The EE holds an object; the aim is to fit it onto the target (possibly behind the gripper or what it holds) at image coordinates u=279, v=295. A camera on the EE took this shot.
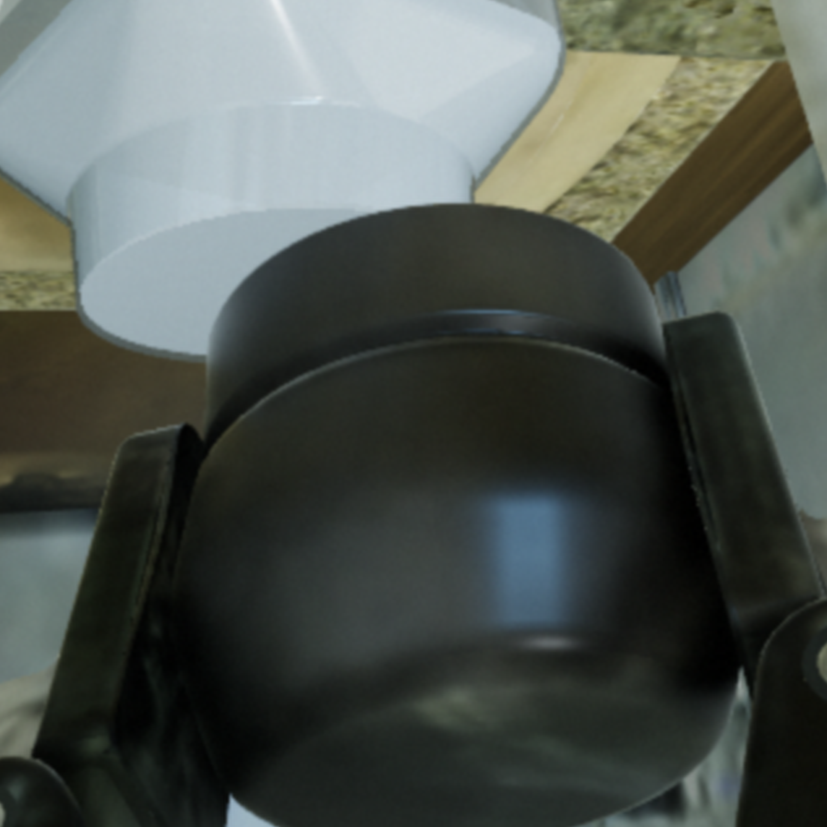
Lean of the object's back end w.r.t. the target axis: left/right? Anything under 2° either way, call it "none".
none
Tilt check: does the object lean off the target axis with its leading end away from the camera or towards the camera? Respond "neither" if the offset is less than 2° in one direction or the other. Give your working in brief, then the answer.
If it were straight, the object would be seen about 70° from end-on
It's seen about 55° from end-on
Its back end leans 70 - 55 = 15° towards the camera, so its leading end points away from the camera
Final answer: Away
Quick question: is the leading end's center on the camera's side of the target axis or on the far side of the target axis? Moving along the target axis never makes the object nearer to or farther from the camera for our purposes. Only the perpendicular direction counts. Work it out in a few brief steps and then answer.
Leading end at (434, 346), target at (279, 295)
Gap along the axis ≈ 6.9 mm
Pushed straight on, it lands at (426, 286)
Its miss has a component of 6.8 px away from the camera
Scale that way ≈ 3.56 px/mm
Offset = 6.8 / 3.56 = 1.9 mm
Final answer: Far side
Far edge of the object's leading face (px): (437, 463)
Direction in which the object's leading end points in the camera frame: [-0.10, -0.72, 0.69]
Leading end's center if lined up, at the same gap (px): (284, 357)
